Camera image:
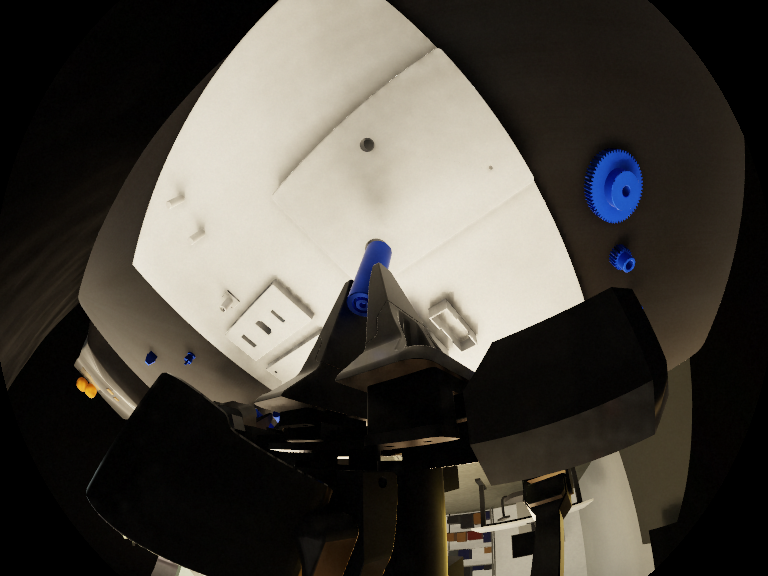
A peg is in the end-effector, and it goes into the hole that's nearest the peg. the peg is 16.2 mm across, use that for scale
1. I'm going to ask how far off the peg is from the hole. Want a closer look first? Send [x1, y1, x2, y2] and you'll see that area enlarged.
[290, 190, 450, 350]
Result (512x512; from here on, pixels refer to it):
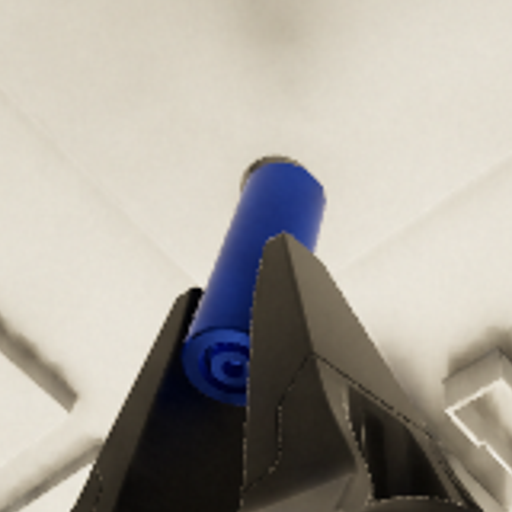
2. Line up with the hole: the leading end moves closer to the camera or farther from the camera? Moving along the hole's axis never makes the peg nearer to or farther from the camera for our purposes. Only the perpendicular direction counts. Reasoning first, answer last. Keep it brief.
Leading end at (284, 197), hole at (277, 190)
Gap along the axis ≈ 22.8 mm
Pushed straight in, it lands at (296, 152)
Its miss has a component of 41.9 px closer to the camera
Scale that way ≈ 4.13 px/mm
Offset = 41.9 / 4.13 = 10.1 mm
So: farther
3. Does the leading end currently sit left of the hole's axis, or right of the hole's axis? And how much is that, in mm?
1.9 mm right
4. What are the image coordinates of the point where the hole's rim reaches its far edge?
(268, 222)
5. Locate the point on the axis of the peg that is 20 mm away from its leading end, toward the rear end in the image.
(266, 257)
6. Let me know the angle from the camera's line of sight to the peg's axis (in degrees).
33
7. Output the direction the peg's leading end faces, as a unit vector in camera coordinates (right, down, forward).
[0.14, -0.63, 0.76]
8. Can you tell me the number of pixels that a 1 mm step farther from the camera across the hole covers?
4.0
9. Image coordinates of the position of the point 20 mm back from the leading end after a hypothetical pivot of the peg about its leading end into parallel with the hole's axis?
(271, 248)
